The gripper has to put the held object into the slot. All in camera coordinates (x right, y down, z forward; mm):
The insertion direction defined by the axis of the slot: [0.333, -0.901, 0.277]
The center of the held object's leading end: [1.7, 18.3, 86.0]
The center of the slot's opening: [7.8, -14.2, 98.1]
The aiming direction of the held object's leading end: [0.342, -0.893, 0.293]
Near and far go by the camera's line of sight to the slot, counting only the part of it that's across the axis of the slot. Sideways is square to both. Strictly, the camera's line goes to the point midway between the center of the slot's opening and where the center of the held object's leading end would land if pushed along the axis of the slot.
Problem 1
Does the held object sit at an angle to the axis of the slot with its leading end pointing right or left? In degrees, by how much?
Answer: 1 degree right
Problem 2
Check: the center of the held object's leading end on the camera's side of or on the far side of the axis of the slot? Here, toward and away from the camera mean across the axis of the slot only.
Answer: Camera's side
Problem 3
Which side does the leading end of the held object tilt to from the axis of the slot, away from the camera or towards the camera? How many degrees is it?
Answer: 1 degree away
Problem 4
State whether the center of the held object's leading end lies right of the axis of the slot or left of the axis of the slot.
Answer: Right
